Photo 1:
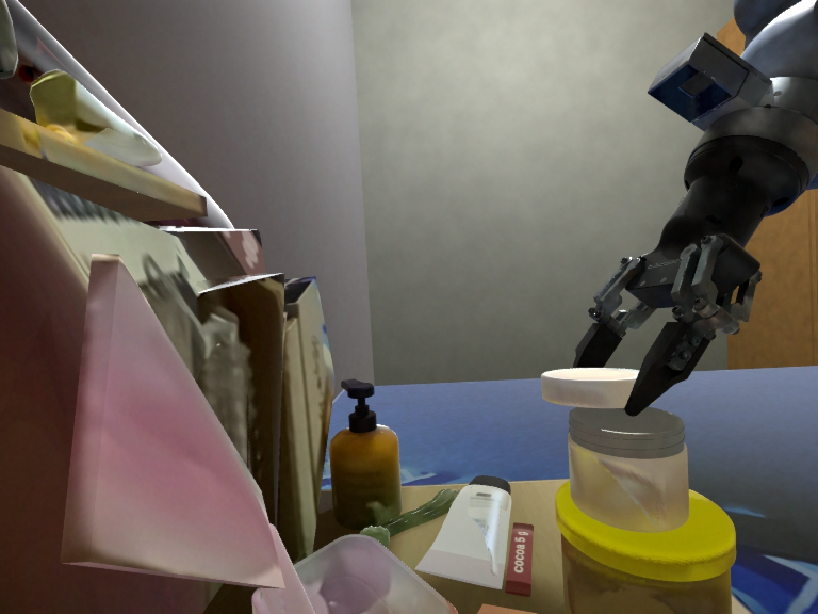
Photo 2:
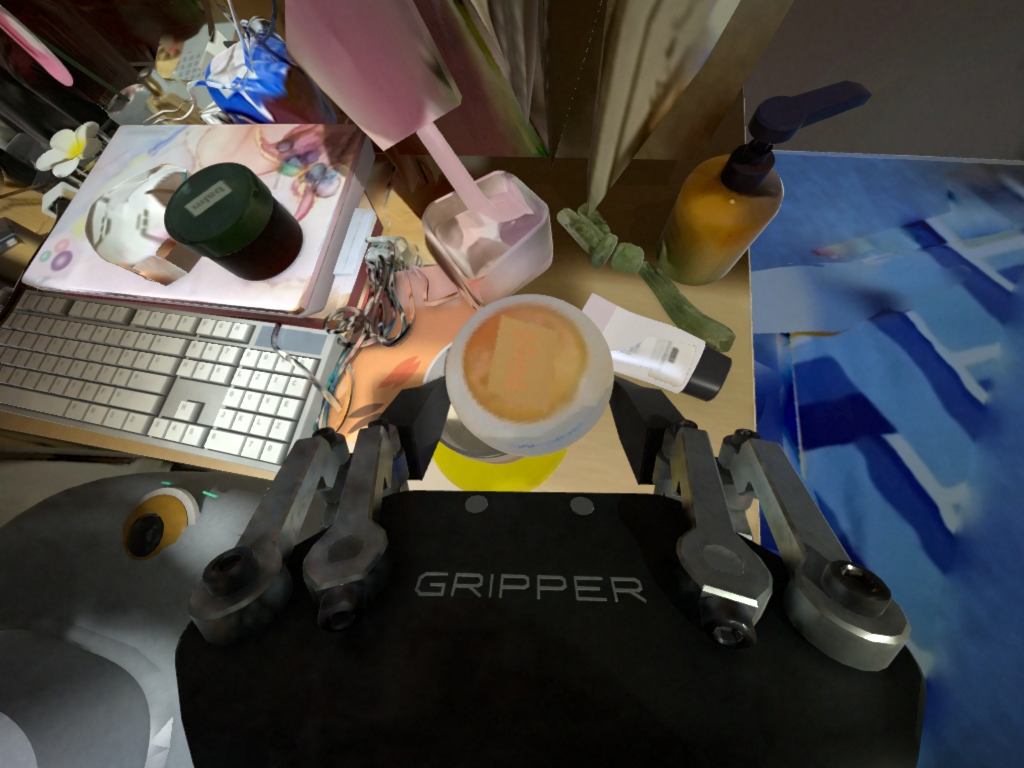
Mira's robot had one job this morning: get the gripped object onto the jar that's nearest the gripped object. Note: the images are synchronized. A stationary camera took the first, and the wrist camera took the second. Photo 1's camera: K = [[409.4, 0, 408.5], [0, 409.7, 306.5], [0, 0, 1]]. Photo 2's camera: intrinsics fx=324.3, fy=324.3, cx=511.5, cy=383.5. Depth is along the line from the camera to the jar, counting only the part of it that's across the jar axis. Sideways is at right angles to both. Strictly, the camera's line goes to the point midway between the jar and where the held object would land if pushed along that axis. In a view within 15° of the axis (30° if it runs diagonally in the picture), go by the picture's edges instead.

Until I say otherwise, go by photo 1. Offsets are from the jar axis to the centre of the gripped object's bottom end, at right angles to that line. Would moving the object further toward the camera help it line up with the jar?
Yes
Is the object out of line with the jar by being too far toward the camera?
No
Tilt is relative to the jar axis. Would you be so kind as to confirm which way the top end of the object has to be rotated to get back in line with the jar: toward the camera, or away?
Toward
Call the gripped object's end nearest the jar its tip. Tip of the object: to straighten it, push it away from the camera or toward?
Away
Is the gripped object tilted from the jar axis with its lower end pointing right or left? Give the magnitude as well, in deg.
right, 2°
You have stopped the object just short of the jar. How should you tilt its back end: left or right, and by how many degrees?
Right, 2°
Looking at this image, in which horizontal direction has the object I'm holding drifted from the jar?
To the left.
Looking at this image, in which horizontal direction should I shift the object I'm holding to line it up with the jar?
To the right.
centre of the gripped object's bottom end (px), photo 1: [596, 397]
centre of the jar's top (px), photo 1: [622, 416]
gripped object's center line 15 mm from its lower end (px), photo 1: [594, 375]
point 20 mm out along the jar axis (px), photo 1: [621, 384]
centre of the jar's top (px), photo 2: [482, 390]
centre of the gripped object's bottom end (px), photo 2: [528, 378]
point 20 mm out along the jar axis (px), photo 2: [472, 378]
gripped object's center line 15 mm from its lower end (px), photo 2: [528, 368]
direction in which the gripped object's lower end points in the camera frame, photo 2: [0.05, 0.27, 0.96]
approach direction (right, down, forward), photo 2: [0.12, 0.28, 0.95]
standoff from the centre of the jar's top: 0.0065 m
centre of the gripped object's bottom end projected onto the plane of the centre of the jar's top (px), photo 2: [529, 382]
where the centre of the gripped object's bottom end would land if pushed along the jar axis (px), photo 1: [596, 407]
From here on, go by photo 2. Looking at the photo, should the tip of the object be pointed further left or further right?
It should be pointed further right.
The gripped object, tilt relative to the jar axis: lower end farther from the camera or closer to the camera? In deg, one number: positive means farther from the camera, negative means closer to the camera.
+3
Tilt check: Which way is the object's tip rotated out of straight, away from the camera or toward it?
The tip is rotated 3° away from the camera.
